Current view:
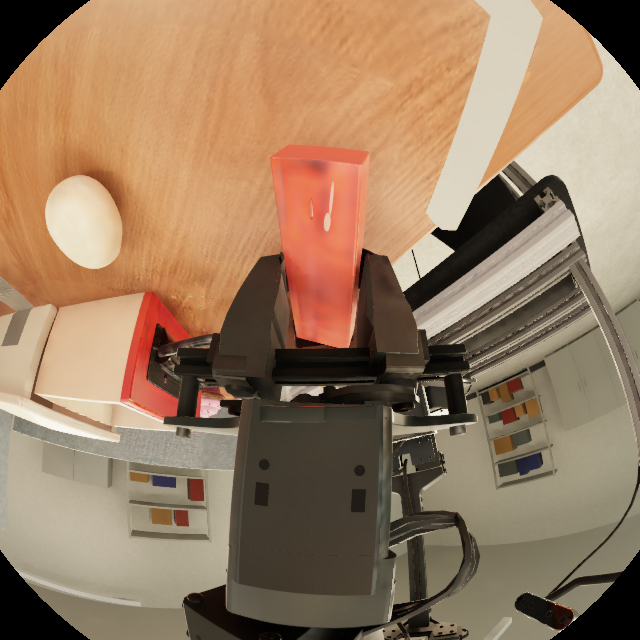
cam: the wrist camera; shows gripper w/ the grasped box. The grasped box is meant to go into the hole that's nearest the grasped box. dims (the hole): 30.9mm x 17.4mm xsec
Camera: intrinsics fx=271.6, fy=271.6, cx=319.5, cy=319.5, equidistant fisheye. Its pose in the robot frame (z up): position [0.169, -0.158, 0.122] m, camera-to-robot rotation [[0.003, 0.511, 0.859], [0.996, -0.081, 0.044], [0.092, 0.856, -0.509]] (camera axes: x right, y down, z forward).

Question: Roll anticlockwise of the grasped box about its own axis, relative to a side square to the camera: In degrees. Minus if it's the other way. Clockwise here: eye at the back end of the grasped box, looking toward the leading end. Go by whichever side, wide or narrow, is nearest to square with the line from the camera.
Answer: -16

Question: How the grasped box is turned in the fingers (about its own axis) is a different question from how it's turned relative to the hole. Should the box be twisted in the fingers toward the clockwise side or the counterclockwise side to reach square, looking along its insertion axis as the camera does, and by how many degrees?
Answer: the counterclockwise side, 18 degrees

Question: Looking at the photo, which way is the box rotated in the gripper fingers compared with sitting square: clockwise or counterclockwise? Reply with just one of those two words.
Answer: clockwise

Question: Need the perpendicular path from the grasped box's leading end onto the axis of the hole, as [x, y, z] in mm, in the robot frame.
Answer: [0.0, -1.3, -2.8]

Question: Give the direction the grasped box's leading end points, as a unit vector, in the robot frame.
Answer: [0.99, -0.01, 0.11]

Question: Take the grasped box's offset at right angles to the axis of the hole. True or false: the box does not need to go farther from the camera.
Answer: False

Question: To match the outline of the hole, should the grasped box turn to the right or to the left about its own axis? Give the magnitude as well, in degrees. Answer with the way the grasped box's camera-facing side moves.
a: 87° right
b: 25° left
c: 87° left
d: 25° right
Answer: d

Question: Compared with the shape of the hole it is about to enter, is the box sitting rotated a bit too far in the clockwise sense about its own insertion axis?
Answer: Yes

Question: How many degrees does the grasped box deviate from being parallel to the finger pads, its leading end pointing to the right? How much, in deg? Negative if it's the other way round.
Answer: -2

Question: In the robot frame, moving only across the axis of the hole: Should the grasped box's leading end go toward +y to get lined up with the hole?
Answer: No

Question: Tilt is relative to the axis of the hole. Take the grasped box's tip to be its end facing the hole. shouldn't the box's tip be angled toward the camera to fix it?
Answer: no

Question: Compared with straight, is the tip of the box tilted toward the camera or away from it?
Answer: The tip is tilted 7° toward the camera.

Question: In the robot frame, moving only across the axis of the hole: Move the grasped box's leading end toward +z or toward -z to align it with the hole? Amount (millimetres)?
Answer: 2.8 mm -z

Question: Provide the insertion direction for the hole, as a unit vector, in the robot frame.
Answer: [1.00, 0.00, 0.00]

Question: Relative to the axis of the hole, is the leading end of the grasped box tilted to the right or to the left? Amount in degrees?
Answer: 0°

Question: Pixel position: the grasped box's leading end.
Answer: (325,333)

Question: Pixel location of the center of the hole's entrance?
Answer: (322,330)

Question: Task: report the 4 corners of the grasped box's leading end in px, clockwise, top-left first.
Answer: (305,316), (354,329), (347,351), (296,337)

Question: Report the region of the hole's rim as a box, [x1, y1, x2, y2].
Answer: [292, 313, 353, 348]

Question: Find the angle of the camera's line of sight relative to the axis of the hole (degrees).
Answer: 29

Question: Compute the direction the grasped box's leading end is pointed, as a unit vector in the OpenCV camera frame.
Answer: [0.01, 0.61, 0.80]

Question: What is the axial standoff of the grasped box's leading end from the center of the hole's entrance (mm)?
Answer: 1.4

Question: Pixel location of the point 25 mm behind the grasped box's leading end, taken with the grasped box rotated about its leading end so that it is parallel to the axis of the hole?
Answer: (326,307)

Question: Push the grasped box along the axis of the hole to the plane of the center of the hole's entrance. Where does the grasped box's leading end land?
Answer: (325,334)

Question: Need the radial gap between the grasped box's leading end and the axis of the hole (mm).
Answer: 3.1
